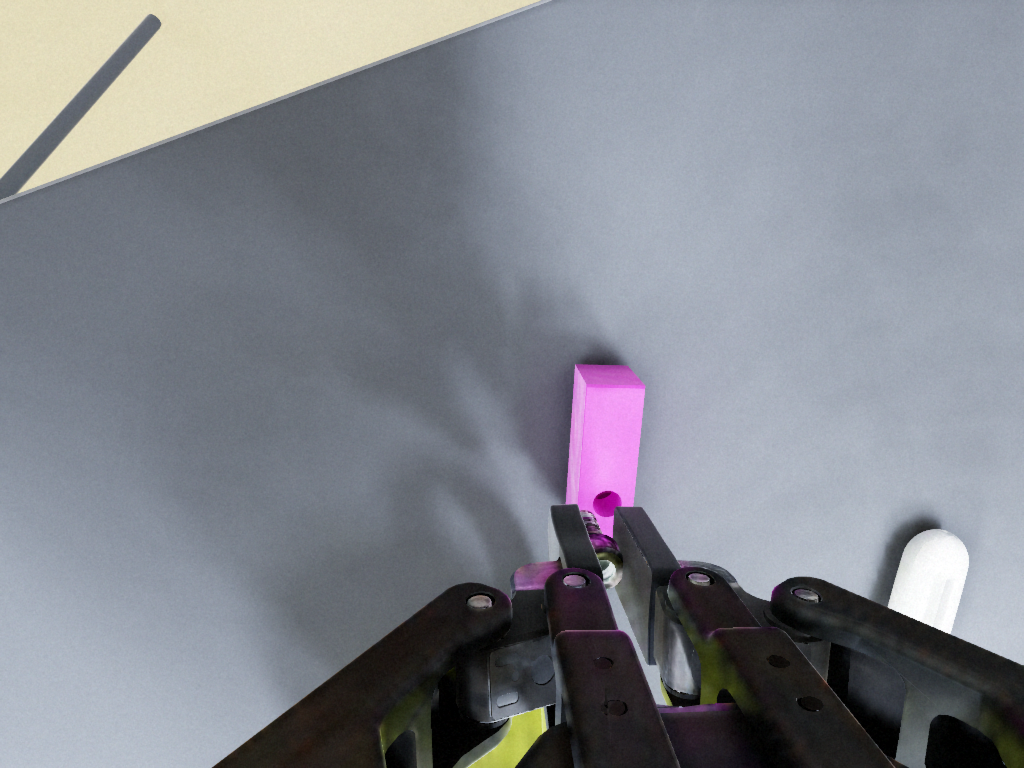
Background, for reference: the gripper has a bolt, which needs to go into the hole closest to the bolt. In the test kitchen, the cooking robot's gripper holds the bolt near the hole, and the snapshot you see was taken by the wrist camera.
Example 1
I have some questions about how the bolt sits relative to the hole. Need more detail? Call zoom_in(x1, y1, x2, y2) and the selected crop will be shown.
zoom_in(520, 430, 660, 570)
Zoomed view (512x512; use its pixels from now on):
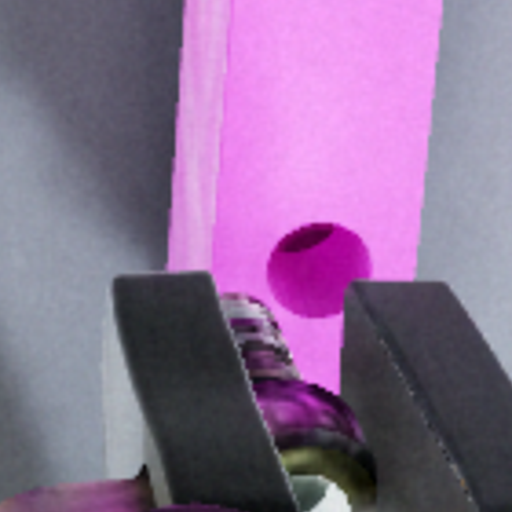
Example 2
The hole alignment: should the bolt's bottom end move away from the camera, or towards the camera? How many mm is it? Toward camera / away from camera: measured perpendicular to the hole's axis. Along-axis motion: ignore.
0.1 mm towards
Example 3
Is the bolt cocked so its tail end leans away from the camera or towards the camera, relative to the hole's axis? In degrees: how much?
2° away
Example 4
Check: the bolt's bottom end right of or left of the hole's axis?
left
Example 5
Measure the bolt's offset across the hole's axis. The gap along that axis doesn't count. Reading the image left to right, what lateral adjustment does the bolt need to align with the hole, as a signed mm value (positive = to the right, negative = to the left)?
+8.5 mm
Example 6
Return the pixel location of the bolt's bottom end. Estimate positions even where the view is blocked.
[229, 337]
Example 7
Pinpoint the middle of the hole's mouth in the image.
[319, 270]
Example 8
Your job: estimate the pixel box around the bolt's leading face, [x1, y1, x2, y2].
[179, 292, 278, 381]
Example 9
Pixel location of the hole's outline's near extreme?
[303, 225]
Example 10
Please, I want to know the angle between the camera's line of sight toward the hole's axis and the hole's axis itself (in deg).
29
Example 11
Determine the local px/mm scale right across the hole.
12.5
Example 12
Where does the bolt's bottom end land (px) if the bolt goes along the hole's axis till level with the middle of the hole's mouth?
[219, 305]
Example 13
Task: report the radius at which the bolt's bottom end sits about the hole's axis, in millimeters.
8.5
